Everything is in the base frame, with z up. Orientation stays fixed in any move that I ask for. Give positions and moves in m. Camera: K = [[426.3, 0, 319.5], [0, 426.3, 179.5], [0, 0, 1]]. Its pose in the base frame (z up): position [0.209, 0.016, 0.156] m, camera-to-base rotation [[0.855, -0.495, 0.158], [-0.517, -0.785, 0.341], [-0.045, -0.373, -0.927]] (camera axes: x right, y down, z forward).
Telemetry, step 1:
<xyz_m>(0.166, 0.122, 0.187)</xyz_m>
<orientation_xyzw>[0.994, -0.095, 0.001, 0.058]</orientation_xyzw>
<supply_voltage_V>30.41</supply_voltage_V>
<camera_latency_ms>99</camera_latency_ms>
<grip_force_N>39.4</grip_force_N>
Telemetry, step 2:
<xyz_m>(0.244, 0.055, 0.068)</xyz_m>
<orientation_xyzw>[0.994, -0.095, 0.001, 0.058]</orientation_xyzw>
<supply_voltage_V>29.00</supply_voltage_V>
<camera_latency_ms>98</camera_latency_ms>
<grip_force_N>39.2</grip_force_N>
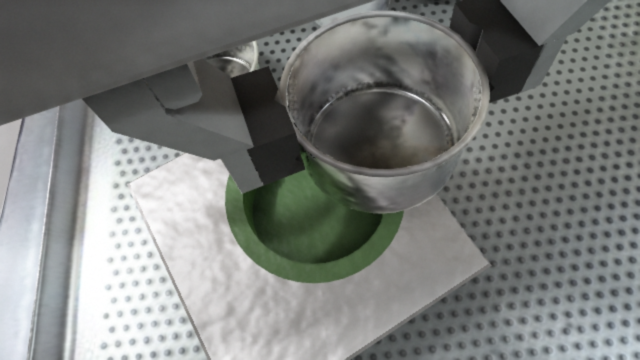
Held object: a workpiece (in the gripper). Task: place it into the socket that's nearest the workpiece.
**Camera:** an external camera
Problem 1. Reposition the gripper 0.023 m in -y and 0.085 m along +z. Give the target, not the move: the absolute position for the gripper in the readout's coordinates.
(0.244, 0.032, 0.153)

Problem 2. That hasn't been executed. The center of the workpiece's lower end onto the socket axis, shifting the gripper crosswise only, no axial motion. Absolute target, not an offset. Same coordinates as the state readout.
(0.226, 0.059, 0.068)
